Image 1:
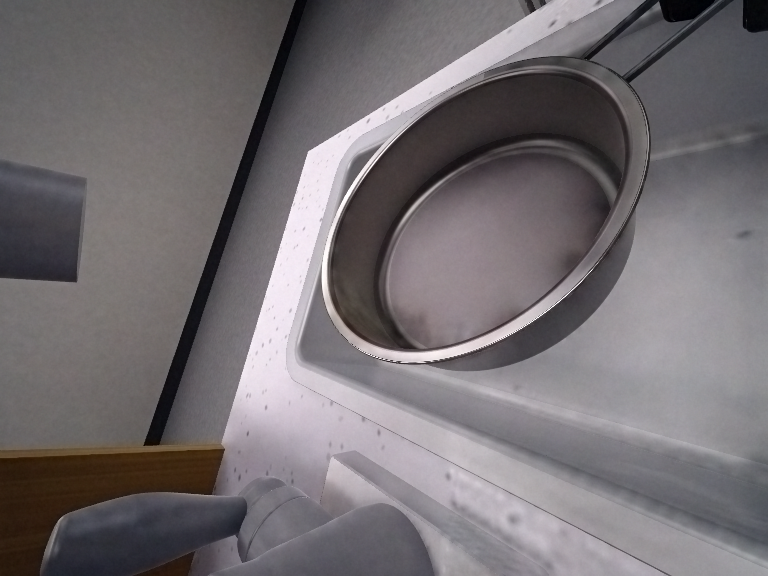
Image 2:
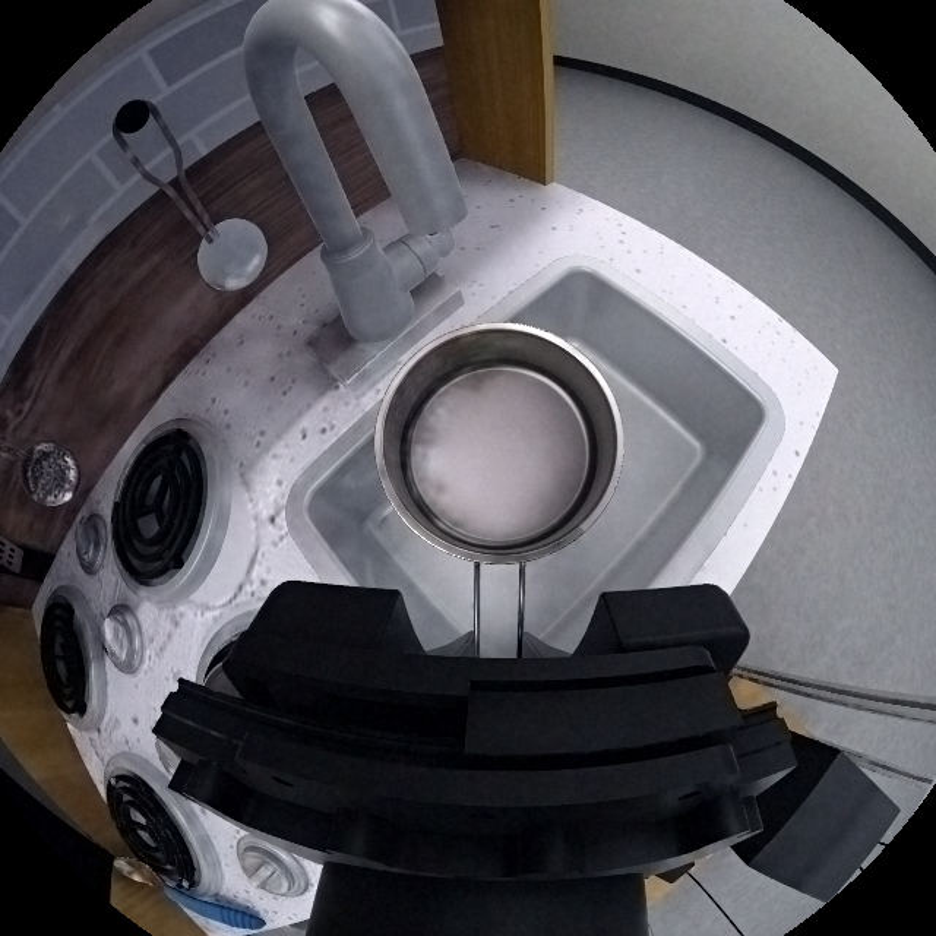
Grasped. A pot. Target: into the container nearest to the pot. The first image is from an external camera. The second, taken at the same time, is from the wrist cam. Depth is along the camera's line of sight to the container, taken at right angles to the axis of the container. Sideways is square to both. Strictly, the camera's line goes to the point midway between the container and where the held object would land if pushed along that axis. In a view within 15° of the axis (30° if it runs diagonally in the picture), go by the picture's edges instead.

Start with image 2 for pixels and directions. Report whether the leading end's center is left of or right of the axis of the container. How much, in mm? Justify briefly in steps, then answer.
Leading end at x=499, y=451, container at x=555, y=453
Gap along the axis ≈ 19.0 mm
Pushed straight in, it lands at x=501, y=464
Its miss has a component of 53.9 px left
Scale that way ≈ 2.01 px/mm
Offset = 53.9 / 2.01 = 26.8 mm
Final answer: 26.8 mm left
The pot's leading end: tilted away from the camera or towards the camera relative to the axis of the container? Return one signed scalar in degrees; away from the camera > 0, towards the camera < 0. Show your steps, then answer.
If it were straight, the pot would be seen about 21° from end-on
It's seen about 14° from end-on
Its back end leans 21 - 14 = 7° towards the camera, so its leading end points away from the camera
Final answer: 7
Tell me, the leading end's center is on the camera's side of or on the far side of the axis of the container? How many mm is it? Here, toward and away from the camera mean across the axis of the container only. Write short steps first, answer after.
Image 2: leading end at x=499, y=451, container at x=555, y=453
Image 1: leading end at x=477, y=248, container at x=458, y=235
Let g be the gap along the axis, d the offset away from image 2's camera, and s the offset to the right in image 2
s ≈ -26.9 mm
In image 2 it looks -5.0 mm out along the axis: 0.37 g + 0.91 d + 0.18 s = -5.0
In image 1 it looks -7.9 mm out along the axis: 0.67 g + 0.2 d + 0.71 s = -7.9
Solving: g = 19.1 mm, d = -7.9 mm
Final answer: 7.9 mm to the camera's side
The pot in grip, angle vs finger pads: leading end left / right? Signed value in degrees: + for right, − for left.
-1
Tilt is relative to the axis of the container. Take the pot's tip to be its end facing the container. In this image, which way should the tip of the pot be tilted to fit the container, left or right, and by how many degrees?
Right, 4 degrees
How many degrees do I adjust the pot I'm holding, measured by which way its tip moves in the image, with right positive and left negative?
4°
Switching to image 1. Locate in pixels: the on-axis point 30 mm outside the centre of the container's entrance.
x=417, y=205
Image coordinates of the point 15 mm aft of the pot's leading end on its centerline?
x=457, y=225
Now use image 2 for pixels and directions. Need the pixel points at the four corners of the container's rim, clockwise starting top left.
x=295, y=504, x=578, y=261, x=773, y=409, x=495, y=738
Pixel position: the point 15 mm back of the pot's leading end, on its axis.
x=499, y=442
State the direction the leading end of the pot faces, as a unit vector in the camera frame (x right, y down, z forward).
[0.07, 0.19, 0.98]
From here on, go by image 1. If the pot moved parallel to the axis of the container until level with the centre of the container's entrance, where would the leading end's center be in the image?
x=502, y=265
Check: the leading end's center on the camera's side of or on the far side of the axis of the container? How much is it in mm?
28.0 mm to the camera's side
